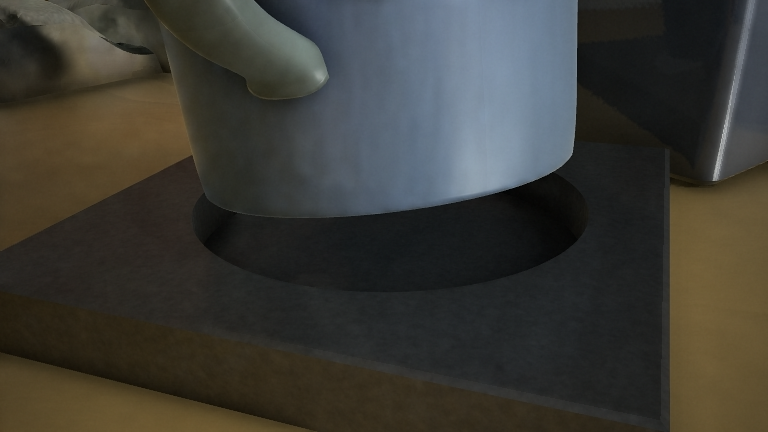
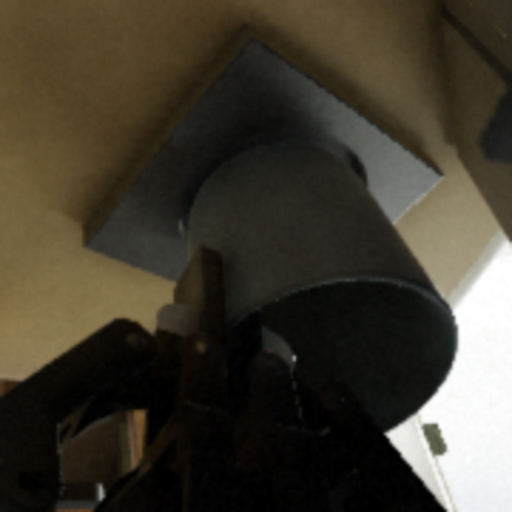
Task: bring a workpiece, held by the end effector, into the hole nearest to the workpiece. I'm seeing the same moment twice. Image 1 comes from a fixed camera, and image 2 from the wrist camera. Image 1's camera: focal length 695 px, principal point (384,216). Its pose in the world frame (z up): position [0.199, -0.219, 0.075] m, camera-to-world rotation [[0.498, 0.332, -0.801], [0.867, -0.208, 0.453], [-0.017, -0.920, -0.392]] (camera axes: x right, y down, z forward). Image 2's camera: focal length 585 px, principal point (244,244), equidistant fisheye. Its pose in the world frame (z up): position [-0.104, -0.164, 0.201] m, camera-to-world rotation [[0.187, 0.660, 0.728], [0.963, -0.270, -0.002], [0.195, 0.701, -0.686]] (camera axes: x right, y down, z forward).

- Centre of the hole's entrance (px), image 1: (389,197)
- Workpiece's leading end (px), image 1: (387,165)
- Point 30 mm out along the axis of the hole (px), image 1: (387,61)
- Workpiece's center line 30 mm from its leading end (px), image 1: (370,23)
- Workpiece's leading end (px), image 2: (279,222)
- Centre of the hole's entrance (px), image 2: (276,210)
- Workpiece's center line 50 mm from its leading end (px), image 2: (304,300)
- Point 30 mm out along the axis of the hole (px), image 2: (293,259)
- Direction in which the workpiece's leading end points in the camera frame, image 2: [-0.14, -0.59, 0.79]
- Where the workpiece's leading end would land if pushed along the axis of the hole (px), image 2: (275,210)
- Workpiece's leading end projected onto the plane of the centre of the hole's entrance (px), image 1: (388,198)

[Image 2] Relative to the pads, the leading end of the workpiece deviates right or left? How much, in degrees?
Left, 2°

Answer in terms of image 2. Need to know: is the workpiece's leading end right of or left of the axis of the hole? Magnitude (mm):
Left, 0.5 mm

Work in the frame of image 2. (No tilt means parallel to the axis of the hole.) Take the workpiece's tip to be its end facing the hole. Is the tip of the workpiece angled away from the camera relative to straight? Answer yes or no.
yes

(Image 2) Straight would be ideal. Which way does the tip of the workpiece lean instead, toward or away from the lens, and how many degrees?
Away from the lens, 9°

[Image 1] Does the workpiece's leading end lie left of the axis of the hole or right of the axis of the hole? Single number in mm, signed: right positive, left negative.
-0.3

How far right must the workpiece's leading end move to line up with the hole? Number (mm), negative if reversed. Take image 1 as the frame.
0.3
